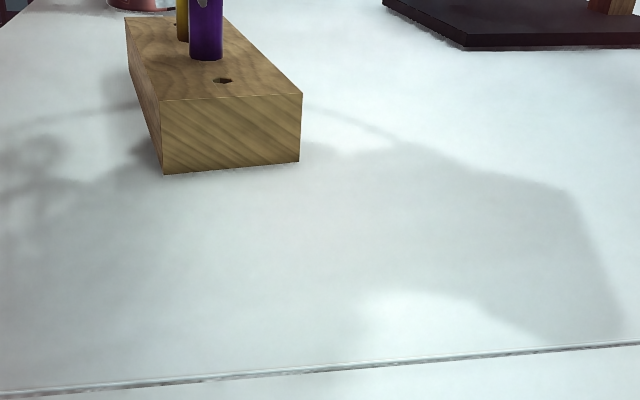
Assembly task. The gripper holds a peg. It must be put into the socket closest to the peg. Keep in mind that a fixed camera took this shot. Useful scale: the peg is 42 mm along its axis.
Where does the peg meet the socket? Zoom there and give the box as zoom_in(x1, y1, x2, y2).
zoom_in(150, 0, 270, 120)
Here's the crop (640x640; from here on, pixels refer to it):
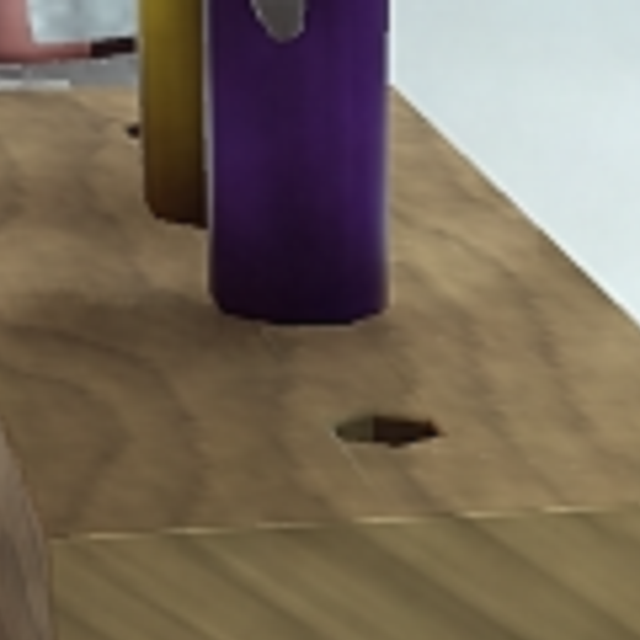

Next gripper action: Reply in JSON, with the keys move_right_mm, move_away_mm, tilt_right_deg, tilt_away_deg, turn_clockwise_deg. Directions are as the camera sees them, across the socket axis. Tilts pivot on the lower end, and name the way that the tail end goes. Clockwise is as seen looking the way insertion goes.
{"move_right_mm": 5.3, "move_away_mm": -4.6, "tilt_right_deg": 9, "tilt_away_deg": 5, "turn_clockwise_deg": 0}
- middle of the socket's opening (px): (385, 426)
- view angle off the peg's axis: 74.7°
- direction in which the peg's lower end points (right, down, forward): [0.08, 0.82, 0.56]
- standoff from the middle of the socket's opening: 21.6 mm
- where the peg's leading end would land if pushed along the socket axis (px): (295, 402)
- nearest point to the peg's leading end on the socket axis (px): (381, 57)
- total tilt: 10.4°
